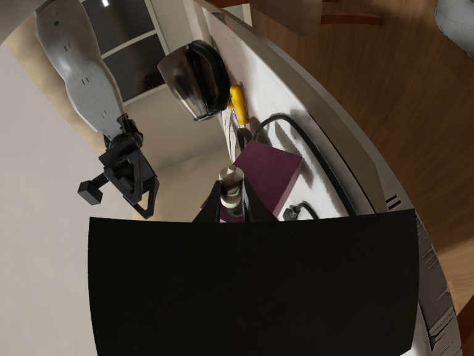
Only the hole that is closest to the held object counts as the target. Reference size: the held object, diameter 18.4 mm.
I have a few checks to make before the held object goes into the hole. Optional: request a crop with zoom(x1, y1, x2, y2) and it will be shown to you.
zoom(170, 140, 270, 240)
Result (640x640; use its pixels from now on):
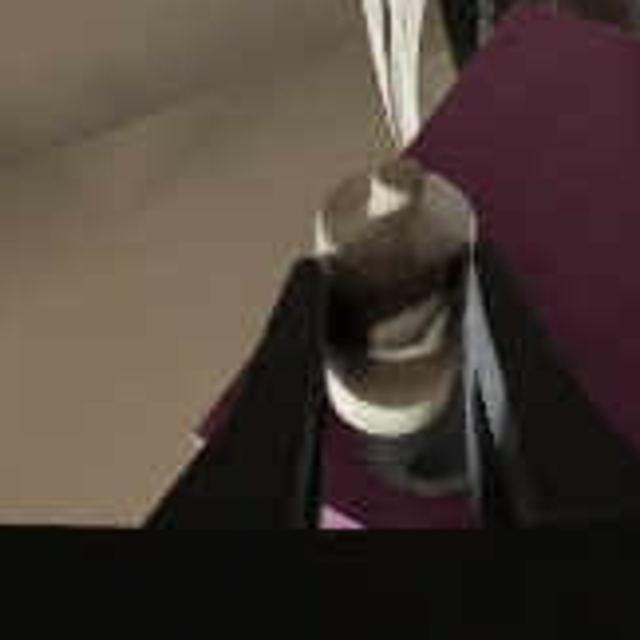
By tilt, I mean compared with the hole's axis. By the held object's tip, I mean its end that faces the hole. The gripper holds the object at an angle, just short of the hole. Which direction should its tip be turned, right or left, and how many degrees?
Right, 15 degrees
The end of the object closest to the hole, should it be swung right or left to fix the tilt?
It should be swung right.
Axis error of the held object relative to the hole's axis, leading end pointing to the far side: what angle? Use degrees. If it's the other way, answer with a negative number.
-4
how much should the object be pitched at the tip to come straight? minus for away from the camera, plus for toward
-4°
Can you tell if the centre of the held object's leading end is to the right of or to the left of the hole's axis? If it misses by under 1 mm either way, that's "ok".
Left
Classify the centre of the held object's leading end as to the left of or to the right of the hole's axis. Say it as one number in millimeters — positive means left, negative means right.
5.1
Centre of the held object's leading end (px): [388, 391]
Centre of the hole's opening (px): [438, 416]
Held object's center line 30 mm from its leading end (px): [396, 230]
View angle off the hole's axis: 30°
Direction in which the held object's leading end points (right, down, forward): [-0.06, 0.70, 0.71]
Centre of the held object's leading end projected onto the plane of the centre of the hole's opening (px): [400, 422]
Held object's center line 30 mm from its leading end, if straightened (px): [336, 262]
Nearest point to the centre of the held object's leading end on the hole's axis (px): [427, 385]
